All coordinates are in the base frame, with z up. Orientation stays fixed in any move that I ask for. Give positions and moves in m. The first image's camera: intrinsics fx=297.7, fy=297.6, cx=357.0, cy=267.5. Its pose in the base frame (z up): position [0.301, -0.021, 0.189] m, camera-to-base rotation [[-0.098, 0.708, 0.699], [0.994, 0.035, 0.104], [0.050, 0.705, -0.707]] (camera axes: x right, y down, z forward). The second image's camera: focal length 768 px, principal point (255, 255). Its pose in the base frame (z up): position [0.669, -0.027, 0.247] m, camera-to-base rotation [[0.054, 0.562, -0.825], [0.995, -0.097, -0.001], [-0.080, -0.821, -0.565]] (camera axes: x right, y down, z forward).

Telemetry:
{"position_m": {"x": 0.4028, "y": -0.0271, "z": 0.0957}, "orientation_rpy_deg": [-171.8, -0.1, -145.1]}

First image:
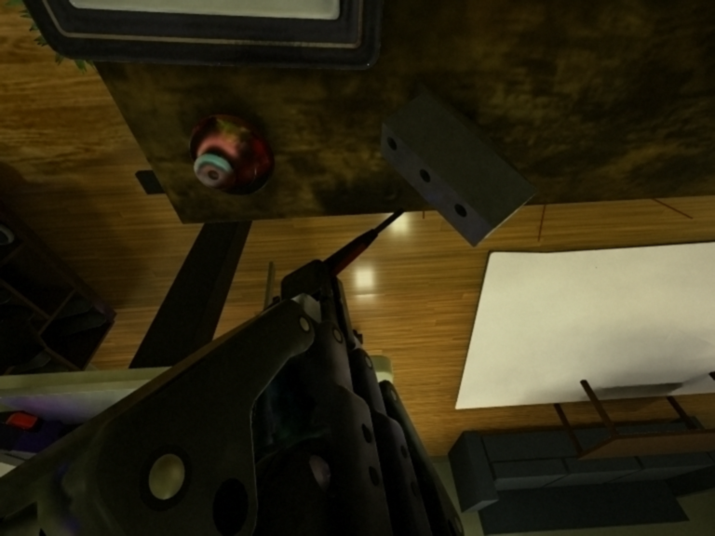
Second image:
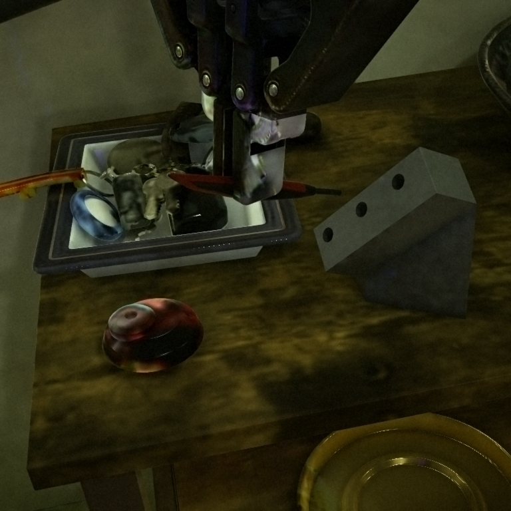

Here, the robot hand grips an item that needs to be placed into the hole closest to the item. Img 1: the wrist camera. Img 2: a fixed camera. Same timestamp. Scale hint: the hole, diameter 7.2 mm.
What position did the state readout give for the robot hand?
{"x": 0.4028, "y": -0.0271, "z": 0.0957}
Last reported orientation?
[-171.8, -0.1, -145.1]
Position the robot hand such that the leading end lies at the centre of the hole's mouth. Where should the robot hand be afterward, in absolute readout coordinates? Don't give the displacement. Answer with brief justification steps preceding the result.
Now at {"x": 0.4028, "y": -0.0271, "z": 0.0957}
Move by {"x": -0.0094, "y": 0.0114, "z": -0.0156}
x: 0.4028 - 0.0094 = 0.3934
y: -0.0271 + 0.0114 = -0.0157
z: 0.0957 - 0.0156 = 0.0801
Final answer: {"x": 0.3934, "y": -0.0157, "z": 0.0801}
